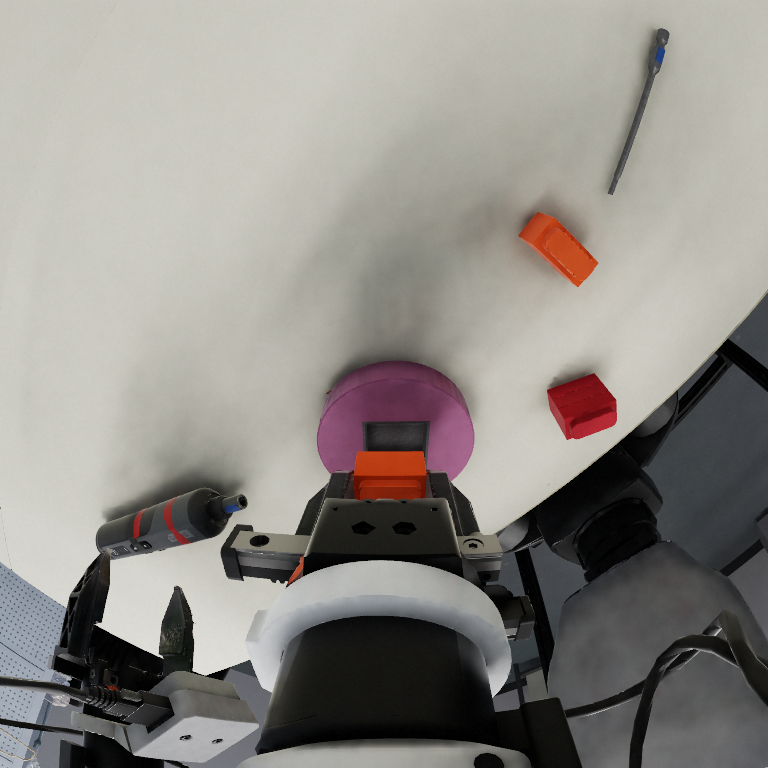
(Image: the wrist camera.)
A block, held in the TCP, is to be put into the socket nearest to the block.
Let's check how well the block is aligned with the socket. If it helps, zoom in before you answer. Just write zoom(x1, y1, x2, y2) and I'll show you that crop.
zoom(330, 390, 470, 530)
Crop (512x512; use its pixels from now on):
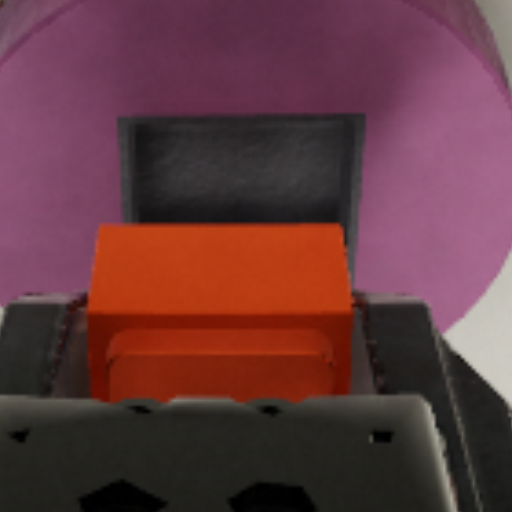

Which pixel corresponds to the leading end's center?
(220, 323)

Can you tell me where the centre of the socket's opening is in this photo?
(241, 210)

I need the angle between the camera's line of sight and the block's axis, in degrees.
35 degrees

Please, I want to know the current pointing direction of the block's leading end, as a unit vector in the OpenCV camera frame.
[0.01, -0.36, 0.93]

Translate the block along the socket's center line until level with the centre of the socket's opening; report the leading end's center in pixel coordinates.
(218, 208)

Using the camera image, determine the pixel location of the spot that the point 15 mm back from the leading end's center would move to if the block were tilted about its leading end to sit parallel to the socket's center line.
(221, 406)

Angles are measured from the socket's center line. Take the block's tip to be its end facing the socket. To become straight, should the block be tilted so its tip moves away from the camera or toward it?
It should be tilted so its tip moves toward the camera.

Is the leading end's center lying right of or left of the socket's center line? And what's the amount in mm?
left, 3.3 mm

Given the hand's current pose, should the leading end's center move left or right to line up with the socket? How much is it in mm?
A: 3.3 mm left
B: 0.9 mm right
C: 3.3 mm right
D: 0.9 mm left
C

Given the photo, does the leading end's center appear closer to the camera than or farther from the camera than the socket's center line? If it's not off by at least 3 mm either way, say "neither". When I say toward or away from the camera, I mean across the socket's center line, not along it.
neither

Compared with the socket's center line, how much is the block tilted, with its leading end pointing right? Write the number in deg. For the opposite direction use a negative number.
0

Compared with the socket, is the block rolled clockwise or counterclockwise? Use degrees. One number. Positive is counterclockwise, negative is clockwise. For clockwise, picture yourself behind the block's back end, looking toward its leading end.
0
